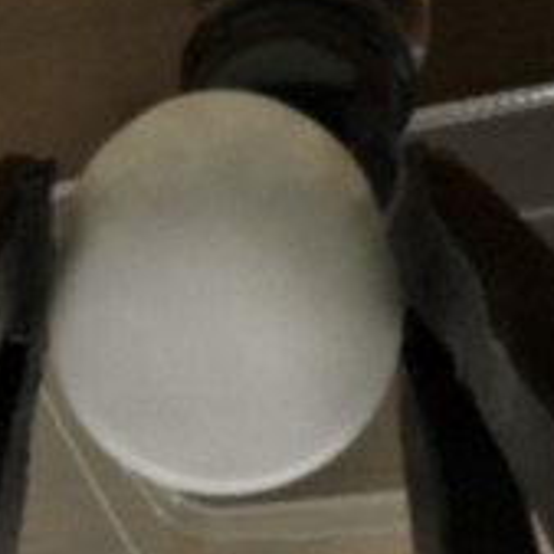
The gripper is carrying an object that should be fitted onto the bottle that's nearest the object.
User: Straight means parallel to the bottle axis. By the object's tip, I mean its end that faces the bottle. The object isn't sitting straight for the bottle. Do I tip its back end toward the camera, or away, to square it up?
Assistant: Away

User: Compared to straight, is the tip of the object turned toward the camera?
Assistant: No

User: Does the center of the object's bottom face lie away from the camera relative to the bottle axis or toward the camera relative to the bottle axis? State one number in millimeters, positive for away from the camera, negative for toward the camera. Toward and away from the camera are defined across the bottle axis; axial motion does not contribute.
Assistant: 0.7

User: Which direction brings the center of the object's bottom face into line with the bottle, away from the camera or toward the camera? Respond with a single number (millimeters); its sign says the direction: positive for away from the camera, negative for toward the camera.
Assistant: -0.7

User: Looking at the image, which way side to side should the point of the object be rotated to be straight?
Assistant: Right

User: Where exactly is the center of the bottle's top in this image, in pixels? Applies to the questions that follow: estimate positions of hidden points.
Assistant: [287, 168]

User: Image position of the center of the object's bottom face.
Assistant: [222, 230]

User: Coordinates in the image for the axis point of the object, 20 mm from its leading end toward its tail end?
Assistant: [226, 320]

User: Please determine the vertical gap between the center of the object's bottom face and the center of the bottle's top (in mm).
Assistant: 10.1 mm

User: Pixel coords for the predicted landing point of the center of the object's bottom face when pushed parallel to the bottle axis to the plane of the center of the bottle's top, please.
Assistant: [233, 164]

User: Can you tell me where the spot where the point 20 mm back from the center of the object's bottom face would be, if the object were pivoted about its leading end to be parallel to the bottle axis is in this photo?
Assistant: [190, 402]
